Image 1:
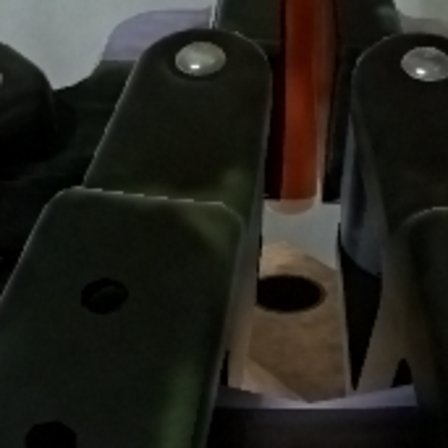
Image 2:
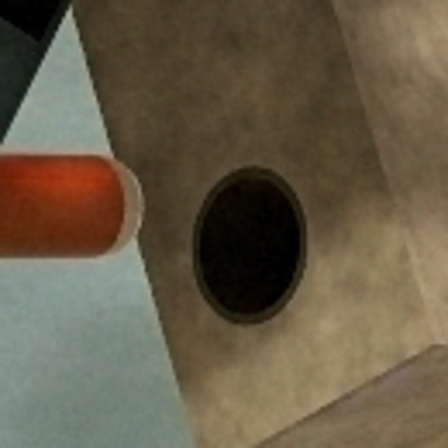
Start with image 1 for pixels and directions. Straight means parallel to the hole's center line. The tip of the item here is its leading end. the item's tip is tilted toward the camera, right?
yes

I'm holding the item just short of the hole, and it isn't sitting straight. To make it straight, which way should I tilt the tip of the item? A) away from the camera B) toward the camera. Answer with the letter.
A

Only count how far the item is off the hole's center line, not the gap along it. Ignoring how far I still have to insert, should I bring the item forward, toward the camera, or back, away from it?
I should bring it back.

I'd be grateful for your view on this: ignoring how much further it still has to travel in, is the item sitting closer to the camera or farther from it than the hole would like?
closer
